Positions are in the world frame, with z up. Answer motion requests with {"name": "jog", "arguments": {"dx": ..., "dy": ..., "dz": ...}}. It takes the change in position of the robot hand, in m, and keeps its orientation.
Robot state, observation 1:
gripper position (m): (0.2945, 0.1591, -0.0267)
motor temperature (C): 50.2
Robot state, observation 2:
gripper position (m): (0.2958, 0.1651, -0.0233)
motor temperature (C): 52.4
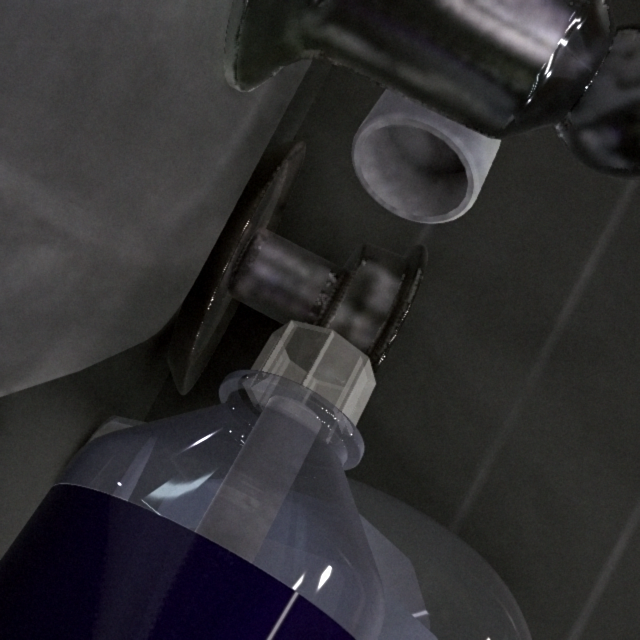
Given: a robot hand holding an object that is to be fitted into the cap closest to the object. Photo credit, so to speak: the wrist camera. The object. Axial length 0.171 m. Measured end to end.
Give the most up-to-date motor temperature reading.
52.4 C
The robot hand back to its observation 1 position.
{"name": "jog", "arguments": {"dx": -0.0013, "dy": -0.0060, "dz": -0.0034}}
